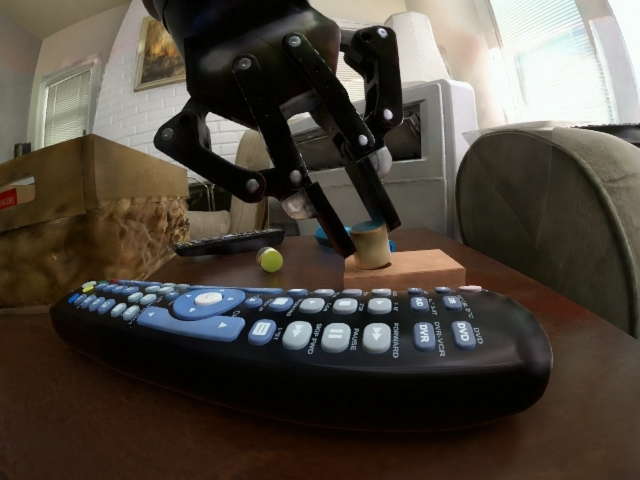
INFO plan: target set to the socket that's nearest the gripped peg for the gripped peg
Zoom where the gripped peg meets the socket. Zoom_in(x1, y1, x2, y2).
zoom_in(330, 200, 430, 300)
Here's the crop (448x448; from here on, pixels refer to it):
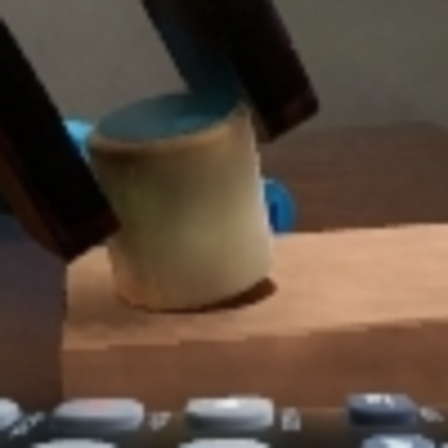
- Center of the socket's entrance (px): (194, 289)
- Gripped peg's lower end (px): (196, 274)
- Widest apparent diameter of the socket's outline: 163 px
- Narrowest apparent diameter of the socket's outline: 44 px
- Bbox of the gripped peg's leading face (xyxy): [117, 241, 275, 312]
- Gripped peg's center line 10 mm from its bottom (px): (179, 192)
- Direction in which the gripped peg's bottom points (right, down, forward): [0.25, 0.92, 0.29]
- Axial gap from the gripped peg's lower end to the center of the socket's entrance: 0.27 cm
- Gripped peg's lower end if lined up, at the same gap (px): (193, 267)
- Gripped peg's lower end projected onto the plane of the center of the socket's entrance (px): (197, 297)
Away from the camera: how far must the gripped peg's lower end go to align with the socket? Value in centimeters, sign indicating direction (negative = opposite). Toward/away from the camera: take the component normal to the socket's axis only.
0.33
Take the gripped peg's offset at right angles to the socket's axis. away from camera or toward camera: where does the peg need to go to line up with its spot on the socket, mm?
away from camera, 3.3 mm
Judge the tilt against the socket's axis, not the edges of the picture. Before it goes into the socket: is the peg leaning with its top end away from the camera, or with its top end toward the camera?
toward
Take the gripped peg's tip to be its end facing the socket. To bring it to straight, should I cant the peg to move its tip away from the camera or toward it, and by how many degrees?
Tip toward the camera, 9°
